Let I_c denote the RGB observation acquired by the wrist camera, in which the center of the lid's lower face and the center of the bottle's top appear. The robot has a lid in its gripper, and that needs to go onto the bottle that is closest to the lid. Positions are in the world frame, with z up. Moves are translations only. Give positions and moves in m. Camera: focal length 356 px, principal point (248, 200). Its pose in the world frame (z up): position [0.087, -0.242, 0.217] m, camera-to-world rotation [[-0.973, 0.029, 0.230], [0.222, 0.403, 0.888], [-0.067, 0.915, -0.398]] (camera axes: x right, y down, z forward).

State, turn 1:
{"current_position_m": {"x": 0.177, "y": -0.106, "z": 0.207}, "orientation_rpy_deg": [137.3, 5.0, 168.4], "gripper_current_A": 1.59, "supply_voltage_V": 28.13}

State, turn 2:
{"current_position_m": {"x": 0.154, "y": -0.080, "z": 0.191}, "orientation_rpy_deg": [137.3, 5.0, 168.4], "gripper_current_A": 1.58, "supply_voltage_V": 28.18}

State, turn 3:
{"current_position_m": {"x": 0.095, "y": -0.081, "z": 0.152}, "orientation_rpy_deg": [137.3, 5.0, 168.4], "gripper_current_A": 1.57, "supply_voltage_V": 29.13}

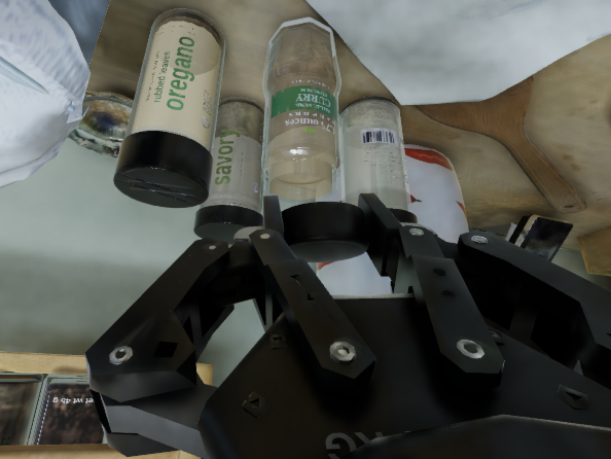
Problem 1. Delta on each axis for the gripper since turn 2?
{"x": -0.059, "y": -0.001, "z": -0.039}
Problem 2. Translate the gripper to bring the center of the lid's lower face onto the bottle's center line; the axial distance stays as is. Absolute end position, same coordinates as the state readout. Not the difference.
{"x": 0.105, "y": -0.073, "z": 0.152}
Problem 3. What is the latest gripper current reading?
1.57 A
